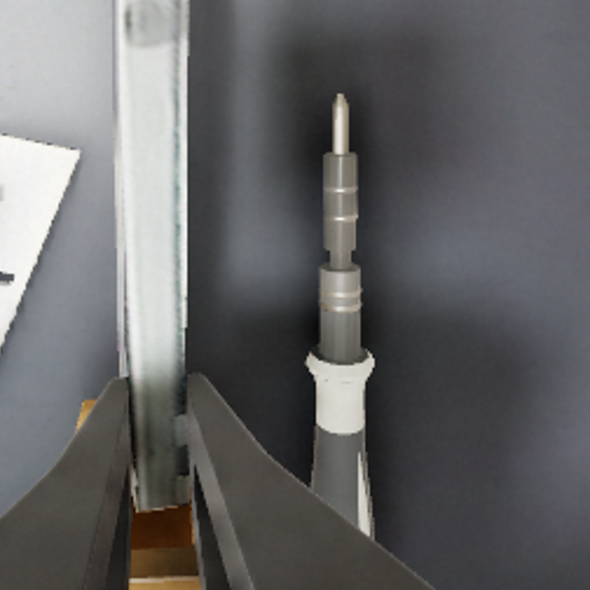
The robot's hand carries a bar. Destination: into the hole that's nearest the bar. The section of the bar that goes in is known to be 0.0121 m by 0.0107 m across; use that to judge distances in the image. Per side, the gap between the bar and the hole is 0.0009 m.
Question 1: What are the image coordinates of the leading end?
(157, 491)
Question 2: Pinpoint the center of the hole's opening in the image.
(158, 520)
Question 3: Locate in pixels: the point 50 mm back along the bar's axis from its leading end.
(150, 241)
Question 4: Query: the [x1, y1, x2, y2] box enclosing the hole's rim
[122, 494, 193, 550]
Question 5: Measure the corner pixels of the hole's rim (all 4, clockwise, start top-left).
(127, 496), (190, 494), (193, 547), (122, 550)
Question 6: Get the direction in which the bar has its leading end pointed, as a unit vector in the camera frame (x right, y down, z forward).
[0.02, 0.98, 0.20]
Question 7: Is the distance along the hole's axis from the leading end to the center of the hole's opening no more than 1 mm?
no
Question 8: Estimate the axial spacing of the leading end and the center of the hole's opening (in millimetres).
2.9 mm
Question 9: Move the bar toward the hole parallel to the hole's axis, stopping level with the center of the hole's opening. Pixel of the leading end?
(158, 504)
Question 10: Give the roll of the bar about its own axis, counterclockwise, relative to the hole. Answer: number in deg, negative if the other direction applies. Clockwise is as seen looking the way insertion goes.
11.8
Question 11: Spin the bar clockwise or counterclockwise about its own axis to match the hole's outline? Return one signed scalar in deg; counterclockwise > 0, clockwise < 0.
-11.8
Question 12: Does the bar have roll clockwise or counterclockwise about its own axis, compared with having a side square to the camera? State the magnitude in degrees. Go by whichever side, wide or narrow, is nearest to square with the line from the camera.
counterclockwise, 10.1 degrees
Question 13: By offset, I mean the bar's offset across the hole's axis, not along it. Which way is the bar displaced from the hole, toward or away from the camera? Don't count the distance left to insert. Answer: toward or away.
away
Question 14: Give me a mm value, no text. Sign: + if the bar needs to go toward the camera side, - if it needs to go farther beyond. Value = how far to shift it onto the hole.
4.3
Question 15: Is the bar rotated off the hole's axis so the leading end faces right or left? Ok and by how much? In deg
left, 1.0 degrees
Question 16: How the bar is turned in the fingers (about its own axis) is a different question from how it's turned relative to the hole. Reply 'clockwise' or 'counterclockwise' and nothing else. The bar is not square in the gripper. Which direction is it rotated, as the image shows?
counterclockwise
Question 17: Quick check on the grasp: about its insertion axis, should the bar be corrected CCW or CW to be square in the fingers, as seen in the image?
CW
